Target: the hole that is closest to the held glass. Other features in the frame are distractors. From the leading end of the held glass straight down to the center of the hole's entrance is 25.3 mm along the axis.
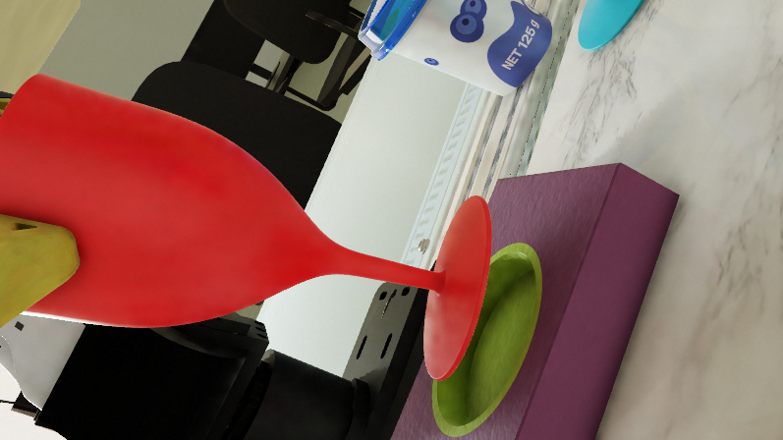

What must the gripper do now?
Swing the held glass's rear end 11° up in the image and 5° closer to the camera, pivoting on its leading end. Shift the held glass 14.3 mm down in the image and 13.6 mm farther from the camera. Then guide it straight in.
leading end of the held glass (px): (457, 286)
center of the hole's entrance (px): (483, 335)
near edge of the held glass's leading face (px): (484, 297)
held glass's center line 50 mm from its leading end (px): (337, 260)
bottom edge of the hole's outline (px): (446, 422)
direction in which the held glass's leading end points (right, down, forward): [0.92, 0.25, 0.29]
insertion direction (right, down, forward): [0.83, 0.44, 0.34]
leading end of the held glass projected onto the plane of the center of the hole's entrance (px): (509, 309)
